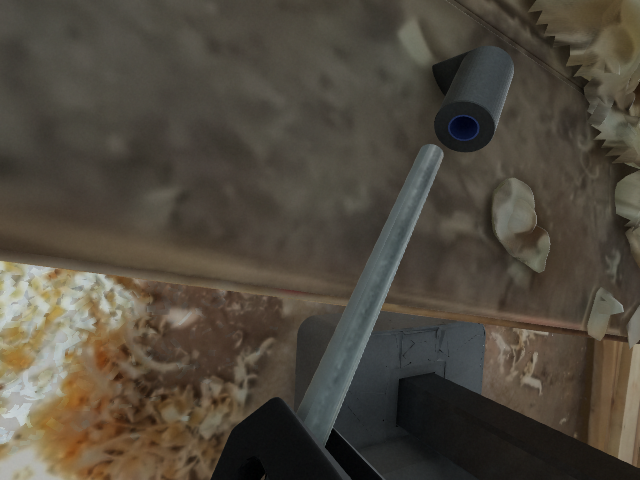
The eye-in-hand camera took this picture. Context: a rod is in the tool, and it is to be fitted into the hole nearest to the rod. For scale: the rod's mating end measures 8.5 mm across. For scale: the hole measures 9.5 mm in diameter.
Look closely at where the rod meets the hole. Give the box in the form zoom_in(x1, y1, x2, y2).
zoom_in(370, 100, 490, 220)
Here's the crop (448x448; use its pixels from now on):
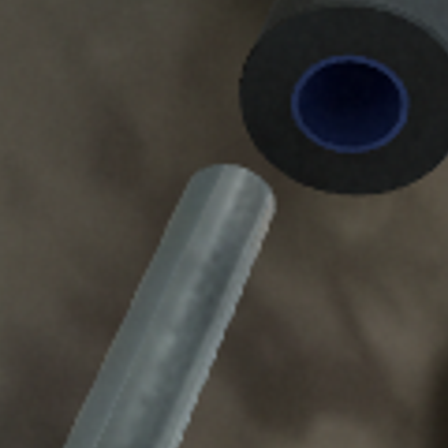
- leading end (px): (231, 196)
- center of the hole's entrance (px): (349, 105)
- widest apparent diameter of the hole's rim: 103 px
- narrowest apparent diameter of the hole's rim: 85 px
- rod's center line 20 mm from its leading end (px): (170, 335)
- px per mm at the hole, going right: 10.8
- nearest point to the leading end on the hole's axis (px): (318, 182)
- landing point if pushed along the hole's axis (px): (265, 120)
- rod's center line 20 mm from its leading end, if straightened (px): (170, 333)
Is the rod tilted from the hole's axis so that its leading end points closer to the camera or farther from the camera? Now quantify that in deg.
1° closer
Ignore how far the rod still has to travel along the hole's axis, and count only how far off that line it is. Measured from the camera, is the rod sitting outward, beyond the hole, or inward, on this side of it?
Outward
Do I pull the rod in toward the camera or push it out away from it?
Pull it in toward the camera, 4.7 mm.
